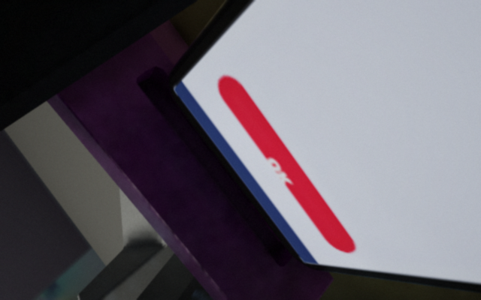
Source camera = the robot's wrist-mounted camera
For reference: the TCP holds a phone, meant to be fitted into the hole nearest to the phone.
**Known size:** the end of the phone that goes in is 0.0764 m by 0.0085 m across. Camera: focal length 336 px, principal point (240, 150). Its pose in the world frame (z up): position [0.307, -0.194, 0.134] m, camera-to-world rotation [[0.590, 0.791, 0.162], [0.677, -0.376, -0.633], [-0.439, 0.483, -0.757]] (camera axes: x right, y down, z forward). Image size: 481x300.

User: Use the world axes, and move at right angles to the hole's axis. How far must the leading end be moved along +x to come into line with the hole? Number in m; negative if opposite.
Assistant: -0.0047

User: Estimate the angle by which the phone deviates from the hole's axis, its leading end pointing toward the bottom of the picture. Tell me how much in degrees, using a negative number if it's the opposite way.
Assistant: 4

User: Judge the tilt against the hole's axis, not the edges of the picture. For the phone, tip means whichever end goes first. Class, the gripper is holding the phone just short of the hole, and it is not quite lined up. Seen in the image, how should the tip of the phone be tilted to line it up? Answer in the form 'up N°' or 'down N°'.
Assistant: up 4°

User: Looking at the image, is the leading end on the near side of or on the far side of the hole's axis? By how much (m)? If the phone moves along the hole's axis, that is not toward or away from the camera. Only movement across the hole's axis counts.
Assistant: 0.0055 m to the far side

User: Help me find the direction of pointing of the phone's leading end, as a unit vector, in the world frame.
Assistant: [0.01, -0.95, -0.32]

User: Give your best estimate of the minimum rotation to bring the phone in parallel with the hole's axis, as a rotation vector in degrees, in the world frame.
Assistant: [6, 0, 0]

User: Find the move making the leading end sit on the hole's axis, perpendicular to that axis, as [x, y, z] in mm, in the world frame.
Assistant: [-4.7, -1.6, 3.3]

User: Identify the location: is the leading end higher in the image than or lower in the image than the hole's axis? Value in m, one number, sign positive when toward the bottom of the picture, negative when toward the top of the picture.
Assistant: 0.0023

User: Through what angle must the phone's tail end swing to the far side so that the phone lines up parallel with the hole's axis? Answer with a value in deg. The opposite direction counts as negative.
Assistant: -5

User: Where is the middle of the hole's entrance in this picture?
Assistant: (222, 170)

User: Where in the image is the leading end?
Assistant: (240, 174)

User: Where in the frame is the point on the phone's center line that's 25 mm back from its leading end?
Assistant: (288, 160)

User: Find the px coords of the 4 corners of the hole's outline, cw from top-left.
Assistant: (133, 78), (158, 63), (299, 249), (281, 269)

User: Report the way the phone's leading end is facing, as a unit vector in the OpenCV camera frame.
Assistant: [-0.49, 0.21, 0.84]

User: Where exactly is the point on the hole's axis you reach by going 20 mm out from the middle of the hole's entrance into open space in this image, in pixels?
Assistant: (251, 164)

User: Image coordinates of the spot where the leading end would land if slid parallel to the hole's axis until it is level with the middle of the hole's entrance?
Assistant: (239, 174)

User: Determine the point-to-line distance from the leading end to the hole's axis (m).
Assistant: 0.0060
